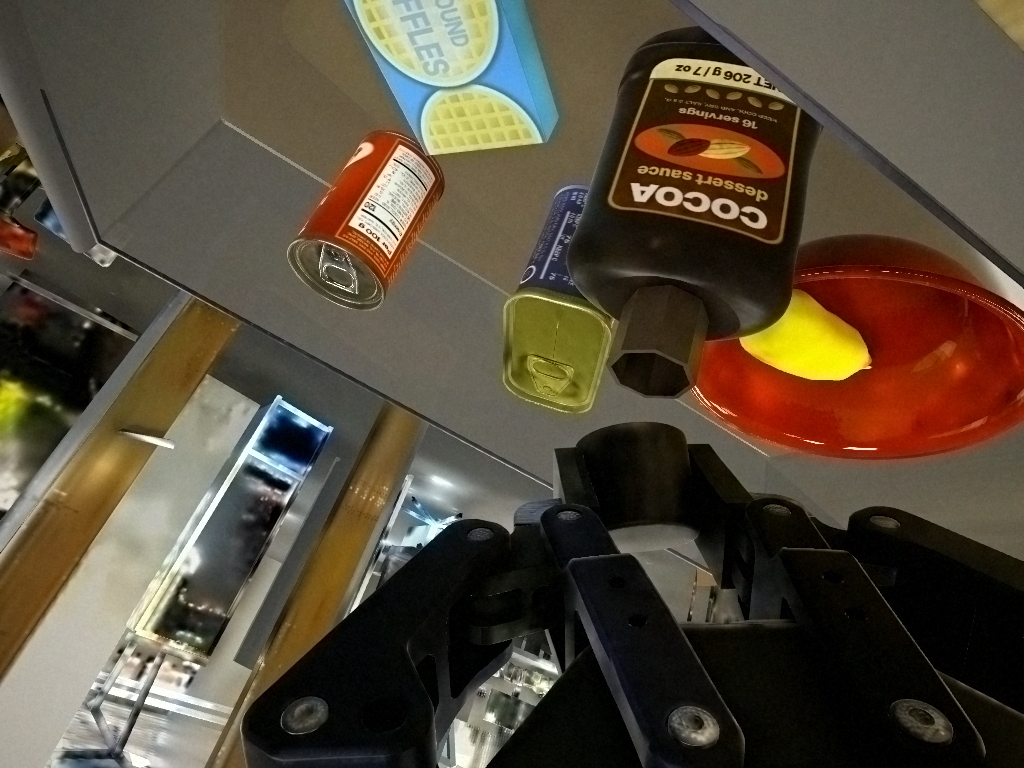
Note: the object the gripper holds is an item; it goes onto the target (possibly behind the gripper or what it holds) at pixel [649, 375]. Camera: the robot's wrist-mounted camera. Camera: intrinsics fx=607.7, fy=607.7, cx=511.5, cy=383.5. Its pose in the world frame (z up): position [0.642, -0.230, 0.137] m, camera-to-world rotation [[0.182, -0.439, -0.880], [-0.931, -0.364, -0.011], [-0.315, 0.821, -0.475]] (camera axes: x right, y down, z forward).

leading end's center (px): [629, 444]
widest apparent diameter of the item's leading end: 111 px
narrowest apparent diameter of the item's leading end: 42 px
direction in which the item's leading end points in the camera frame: [-0.02, -0.88, 0.48]
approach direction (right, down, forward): [0.32, -0.82, 0.48]
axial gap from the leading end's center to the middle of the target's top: 19.8 mm
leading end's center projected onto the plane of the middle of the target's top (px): [644, 385]
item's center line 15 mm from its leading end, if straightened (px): [616, 493]

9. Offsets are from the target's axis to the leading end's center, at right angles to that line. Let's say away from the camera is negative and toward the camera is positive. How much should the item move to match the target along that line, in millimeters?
+5.6 mm

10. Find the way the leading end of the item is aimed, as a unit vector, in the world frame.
[-0.04, 0.34, -0.94]

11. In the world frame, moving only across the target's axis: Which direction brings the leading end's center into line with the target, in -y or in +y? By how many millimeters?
0.7 mm +y

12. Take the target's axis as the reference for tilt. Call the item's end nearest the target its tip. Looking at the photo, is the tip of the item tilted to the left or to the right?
To the left.

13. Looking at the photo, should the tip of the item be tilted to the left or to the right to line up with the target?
To the right.

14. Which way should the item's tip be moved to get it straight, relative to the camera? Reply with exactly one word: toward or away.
away

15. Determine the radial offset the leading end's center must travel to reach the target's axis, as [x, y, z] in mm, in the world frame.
[5.6, 0.7, 0.0]

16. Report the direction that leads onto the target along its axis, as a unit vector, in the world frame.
[0.00, 0.00, -1.00]
